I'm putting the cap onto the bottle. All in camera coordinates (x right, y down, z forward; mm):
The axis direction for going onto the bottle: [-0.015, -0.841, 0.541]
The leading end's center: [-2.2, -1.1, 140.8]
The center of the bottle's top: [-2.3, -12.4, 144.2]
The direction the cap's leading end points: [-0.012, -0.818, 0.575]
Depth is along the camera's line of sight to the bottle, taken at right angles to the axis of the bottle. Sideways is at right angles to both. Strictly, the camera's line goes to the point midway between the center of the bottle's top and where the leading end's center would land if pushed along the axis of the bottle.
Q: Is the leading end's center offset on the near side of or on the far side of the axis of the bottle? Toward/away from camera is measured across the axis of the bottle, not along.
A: Far side
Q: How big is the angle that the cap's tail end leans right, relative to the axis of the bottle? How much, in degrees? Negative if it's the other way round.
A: 0
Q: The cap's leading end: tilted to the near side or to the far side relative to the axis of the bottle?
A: Far side
